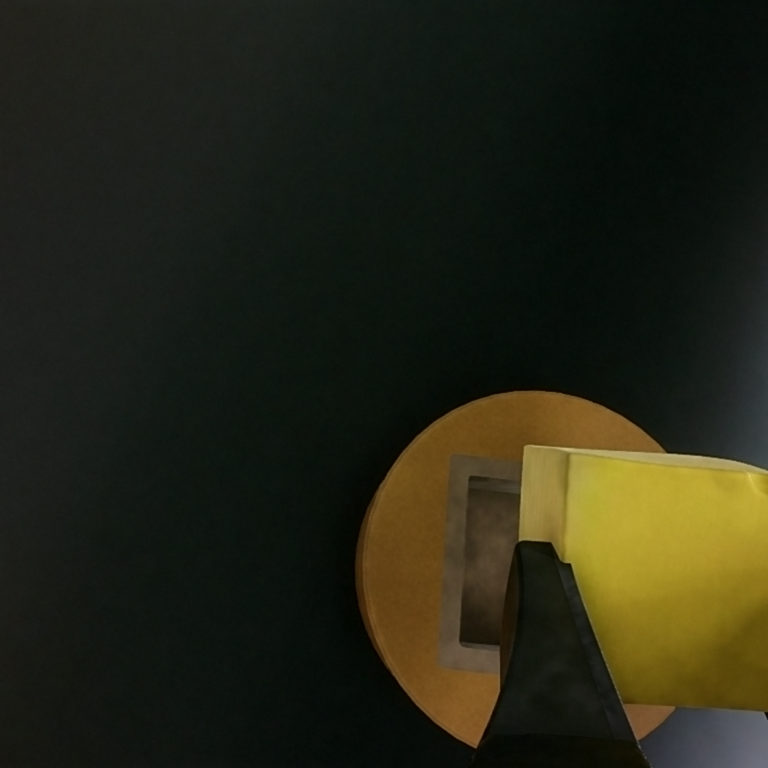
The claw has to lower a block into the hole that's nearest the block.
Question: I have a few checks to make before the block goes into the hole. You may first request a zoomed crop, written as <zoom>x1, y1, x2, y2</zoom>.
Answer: <zoom>388, 388, 768, 768</zoom>
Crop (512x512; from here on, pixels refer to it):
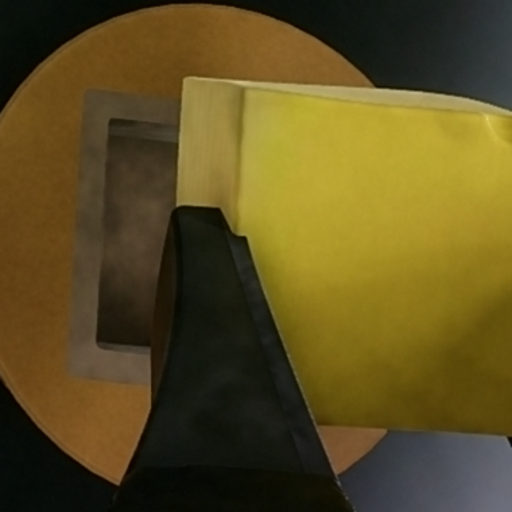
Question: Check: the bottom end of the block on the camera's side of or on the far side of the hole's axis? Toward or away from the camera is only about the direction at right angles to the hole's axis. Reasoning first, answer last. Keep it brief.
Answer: Leading end at (298, 208), hole at (210, 240)
Gap along the axis ≈ 29.4 mm
Pushed straight in, it lands at (232, 216)
Its miss has a component of 24.6 px away from the camera
Scale that way ≈ 5.88 px/mm
Offset = 24.6 / 5.88 = 4.2 mm
So: Far side
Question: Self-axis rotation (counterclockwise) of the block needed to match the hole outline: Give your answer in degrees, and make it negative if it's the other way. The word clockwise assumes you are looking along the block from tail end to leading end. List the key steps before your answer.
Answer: Across its leading end, its midline runs from (292, 333) to (304, 83)
Matched to the hole, that would run from (288, 333) to (308, 83)
So it's rolled about 2° counterclockwise
So: -2
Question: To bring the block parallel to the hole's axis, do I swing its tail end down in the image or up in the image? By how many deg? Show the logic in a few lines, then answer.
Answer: Leading end at (298, 208)
30 mm back along its center line: (377, 259)
If it were straight, that would be at (400, 194)
The difference has a component of 62.5 px down in the image
At about 9.54 px/mm, that's 62.5 / 9.54 = 6.6 mm
Its tail end leans asin(6.6 / 30) = 13° that way, so its leading end points up in the image
So: Up, 13 degrees
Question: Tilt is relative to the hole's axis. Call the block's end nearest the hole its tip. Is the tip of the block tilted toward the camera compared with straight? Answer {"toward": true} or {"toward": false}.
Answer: {"toward": false}
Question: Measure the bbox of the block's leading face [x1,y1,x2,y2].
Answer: [169, 76, 427, 341]
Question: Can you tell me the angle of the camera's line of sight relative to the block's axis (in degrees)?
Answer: 19 degrees
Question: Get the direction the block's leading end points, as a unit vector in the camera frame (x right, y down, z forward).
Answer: [0.01, 0.03, 1.00]
